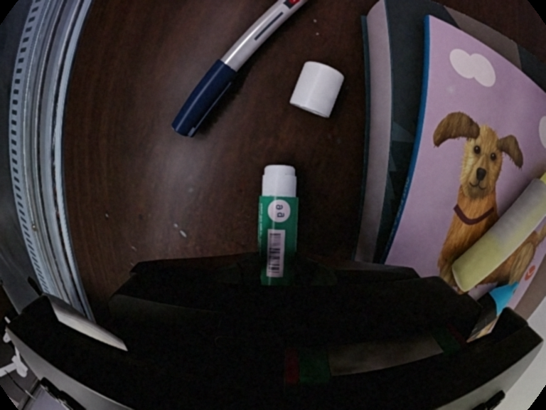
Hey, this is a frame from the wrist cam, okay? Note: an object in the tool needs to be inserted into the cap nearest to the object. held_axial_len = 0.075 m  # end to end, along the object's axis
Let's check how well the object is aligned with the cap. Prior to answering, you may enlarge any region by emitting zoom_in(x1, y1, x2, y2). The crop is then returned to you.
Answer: zoom_in(160, 50, 410, 300)
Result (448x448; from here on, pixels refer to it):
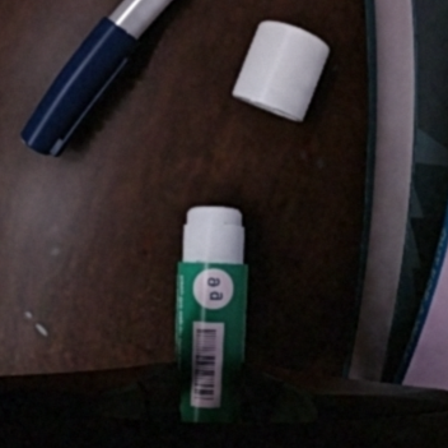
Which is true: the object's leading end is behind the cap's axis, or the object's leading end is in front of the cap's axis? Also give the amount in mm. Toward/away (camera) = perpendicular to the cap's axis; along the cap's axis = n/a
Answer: Can't tell exactly from this view: probably between 4.0 mm in front and 21.0 mm behind. A closer look or another angle would help.
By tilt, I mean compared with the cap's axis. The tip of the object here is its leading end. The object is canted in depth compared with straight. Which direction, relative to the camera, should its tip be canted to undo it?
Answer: Toward the camera
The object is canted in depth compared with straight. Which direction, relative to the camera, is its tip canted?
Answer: Away from the camera
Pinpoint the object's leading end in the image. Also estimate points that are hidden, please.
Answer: (214, 210)
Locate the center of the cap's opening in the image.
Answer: (267, 108)
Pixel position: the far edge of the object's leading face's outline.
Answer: (217, 214)
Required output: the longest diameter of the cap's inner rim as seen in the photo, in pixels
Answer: 64
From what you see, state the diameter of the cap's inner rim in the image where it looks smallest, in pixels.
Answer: 4
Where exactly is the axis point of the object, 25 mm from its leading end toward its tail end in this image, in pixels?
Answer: (211, 301)
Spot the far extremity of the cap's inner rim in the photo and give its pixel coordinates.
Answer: (266, 109)
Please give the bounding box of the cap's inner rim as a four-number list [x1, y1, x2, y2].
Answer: [237, 96, 297, 120]
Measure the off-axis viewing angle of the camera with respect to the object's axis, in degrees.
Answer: 82
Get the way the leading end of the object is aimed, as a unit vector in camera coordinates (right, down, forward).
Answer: [0.04, -1.00, -0.03]
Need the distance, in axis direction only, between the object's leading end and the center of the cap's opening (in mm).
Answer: 31.0
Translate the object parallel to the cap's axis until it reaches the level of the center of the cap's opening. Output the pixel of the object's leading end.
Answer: (255, 103)
